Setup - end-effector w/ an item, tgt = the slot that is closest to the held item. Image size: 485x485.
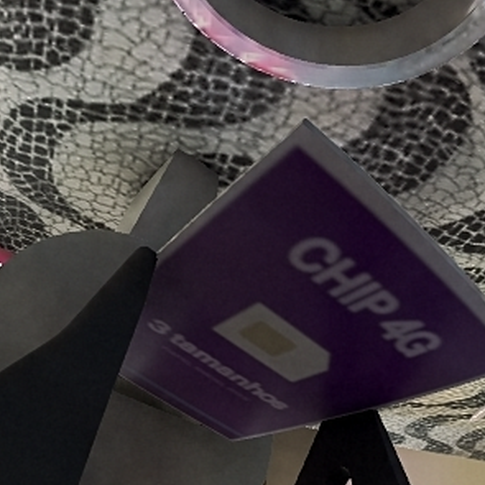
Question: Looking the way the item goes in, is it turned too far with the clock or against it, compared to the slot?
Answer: With it
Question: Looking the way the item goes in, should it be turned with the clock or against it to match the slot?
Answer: Against it
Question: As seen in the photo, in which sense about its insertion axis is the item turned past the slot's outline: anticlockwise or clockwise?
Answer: clockwise
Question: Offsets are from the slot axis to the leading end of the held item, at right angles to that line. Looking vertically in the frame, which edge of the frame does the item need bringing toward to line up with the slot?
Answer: The top edge
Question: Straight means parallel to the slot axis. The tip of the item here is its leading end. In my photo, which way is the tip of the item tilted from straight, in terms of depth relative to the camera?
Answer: Away from the camera
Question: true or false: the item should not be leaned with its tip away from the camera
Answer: true
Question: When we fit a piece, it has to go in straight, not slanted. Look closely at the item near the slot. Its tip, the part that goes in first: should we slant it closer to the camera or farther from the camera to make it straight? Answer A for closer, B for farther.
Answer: A
